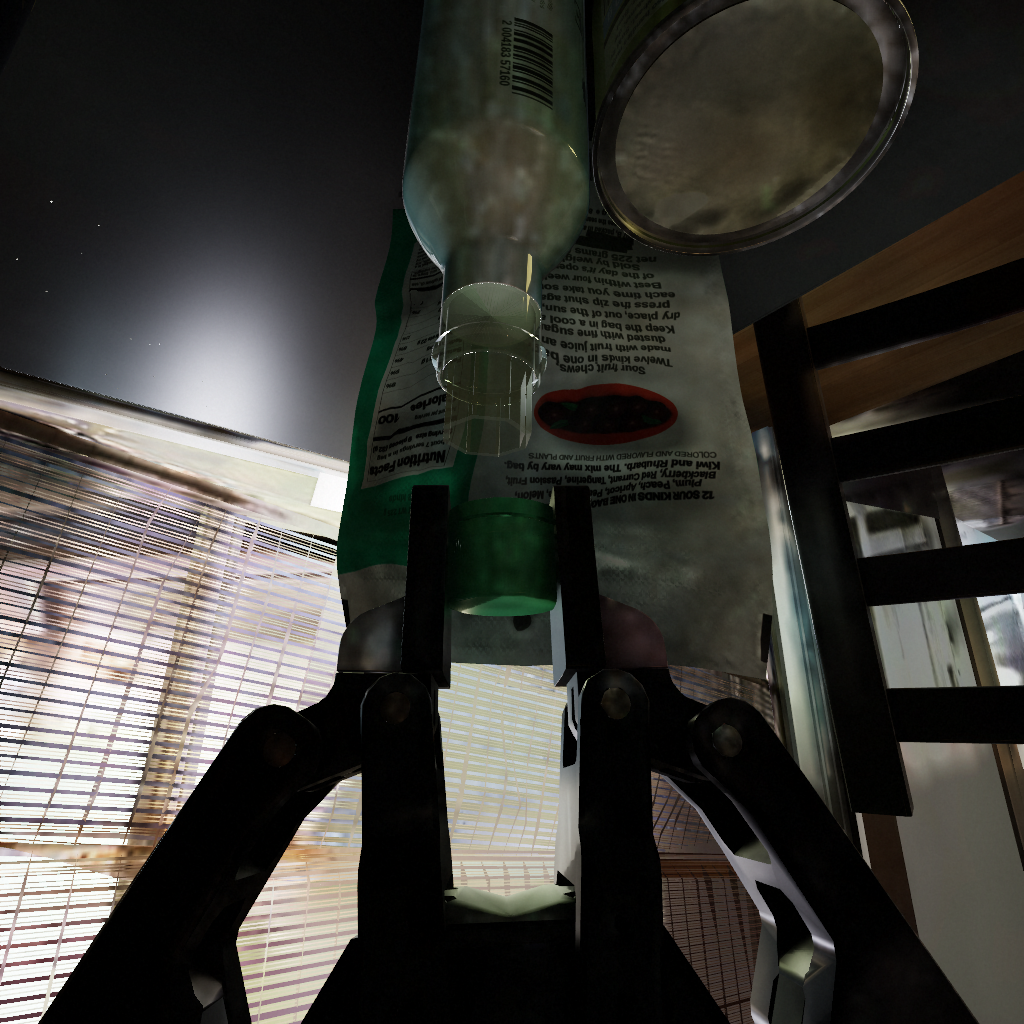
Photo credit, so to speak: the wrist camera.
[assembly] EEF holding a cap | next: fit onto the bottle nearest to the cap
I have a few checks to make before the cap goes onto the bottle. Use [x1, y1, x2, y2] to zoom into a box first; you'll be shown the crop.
[340, 340, 650, 650]
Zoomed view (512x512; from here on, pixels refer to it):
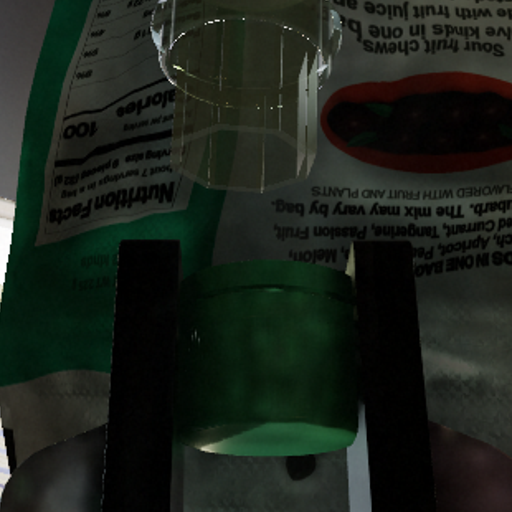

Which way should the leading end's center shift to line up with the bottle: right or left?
Left

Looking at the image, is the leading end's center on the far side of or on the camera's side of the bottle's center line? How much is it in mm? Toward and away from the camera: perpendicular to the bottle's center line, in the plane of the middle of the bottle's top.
5.0 mm to the far side

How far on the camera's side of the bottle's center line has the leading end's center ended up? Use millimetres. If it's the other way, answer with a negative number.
-5.0
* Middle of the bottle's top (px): (241, 160)
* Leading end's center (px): (269, 292)
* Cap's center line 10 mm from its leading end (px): (269, 365)
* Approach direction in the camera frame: [0.02, -0.94, 0.34]
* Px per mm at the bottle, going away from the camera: 3.4
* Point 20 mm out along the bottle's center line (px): (235, 302)
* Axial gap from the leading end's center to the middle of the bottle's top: 16.8 mm
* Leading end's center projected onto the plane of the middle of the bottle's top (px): (272, 178)
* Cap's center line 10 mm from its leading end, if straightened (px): (267, 365)
